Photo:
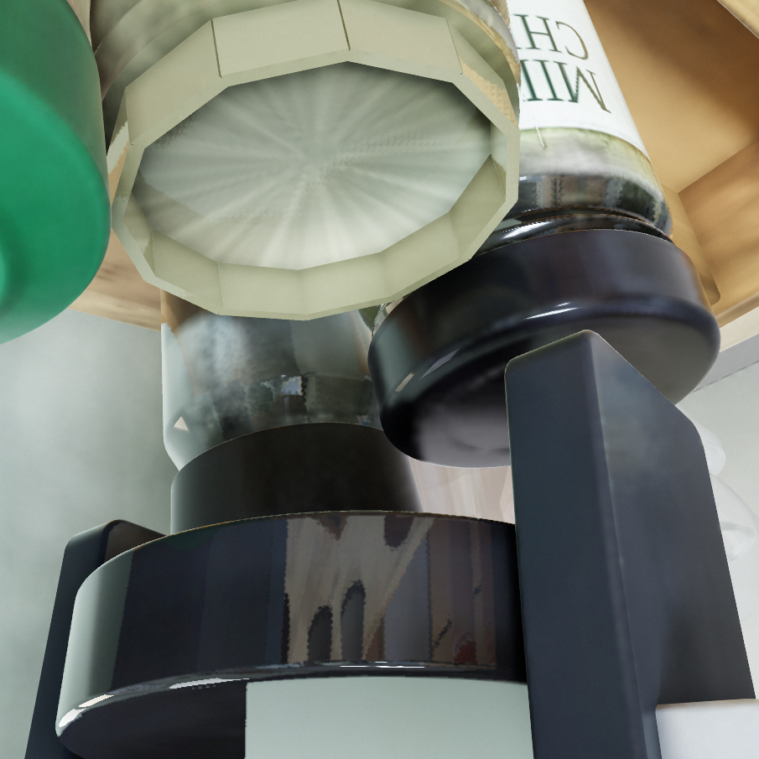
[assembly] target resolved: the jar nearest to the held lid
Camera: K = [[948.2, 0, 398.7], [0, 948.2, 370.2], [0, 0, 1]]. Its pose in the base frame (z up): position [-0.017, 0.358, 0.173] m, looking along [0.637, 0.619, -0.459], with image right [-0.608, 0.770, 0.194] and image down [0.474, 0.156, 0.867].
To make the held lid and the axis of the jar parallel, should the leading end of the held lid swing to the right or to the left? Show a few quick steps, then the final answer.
Leading end at (362, 618)
10 mm back along its center line: (362, 735)
If it were straight, that would be at (383, 734)
The difference has a component of 20.7 px to the left
At about 11.85 px/mm, that's 20.7 / 11.85 = 1.7 mm
Its tail end leans asin(1.7 / 10) = 10° that way, so its leading end points to the right
Answer: Left
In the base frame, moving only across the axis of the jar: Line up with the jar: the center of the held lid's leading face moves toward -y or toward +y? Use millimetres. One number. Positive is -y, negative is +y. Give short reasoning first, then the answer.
Move to the right ≈ 3.6 mm, along [-0.64, 0.77, 0.00]
Move further from the camera ≈ -5.3 mm, along [0.77, 0.64, 0.00]
y: 3.6 × 0.77 + -5.3 × 0.64 = -0.6 mm
Answer: 0.6
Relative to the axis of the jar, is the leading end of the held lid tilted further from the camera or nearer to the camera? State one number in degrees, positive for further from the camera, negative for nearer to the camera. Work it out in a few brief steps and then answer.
If it were straight, the held lid would be seen about 77° from end-on
It's seen about 73° from end-on
Its tail end leans 77 - 73 = 4° nearer to the camera, so its leading end points further from the camera
Answer: 4
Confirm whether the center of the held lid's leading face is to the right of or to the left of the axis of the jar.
Left
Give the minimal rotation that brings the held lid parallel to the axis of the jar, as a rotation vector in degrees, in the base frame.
[-10, -3, 0]
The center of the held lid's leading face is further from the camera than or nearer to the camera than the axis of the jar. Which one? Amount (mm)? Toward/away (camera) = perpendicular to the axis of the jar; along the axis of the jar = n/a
Further, 5.3 mm
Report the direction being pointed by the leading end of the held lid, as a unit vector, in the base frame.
[-0.06, 0.18, -0.98]
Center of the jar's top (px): (323, 210)
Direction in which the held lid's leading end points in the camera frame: [-0.02, -0.85, 0.53]
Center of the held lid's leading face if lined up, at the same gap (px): (400, 595)
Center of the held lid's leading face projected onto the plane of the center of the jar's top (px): (296, 245)
